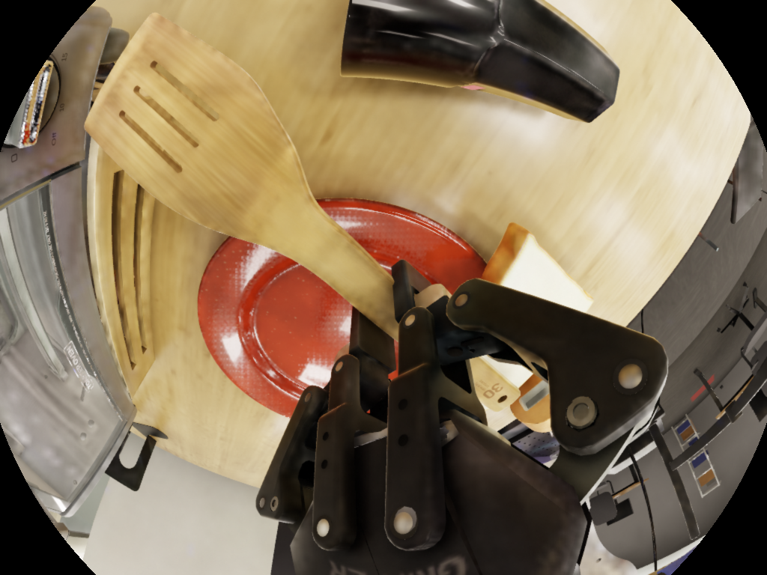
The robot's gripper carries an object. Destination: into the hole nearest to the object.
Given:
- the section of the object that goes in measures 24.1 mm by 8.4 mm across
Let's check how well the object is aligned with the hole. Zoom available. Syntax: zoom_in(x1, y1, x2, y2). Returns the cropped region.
zoom_in(460, 370, 570, 480)
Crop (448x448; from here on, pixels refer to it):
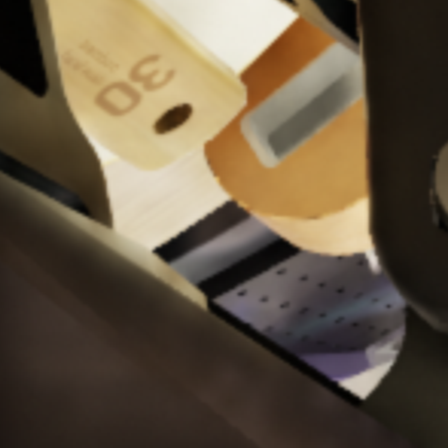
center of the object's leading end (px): [198, 129]
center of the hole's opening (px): [312, 98]
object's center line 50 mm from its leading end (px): [78, 29]
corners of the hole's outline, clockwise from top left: [244, 119], [349, 33], [381, 75], [273, 163]
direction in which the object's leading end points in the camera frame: [0.68, 0.59, 0.44]
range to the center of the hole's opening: 25.6 cm
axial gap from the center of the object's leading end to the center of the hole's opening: 3.66 cm
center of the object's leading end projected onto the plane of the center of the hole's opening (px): [263, 183]
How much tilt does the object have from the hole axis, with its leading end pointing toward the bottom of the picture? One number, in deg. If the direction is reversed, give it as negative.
-1
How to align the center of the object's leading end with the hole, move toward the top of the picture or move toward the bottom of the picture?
up
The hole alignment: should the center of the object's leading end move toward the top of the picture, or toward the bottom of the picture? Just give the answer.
up
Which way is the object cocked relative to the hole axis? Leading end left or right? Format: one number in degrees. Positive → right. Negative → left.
0
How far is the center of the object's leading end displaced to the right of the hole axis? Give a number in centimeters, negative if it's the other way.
-1.61
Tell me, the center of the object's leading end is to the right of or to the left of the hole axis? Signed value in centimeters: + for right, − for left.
-1.61
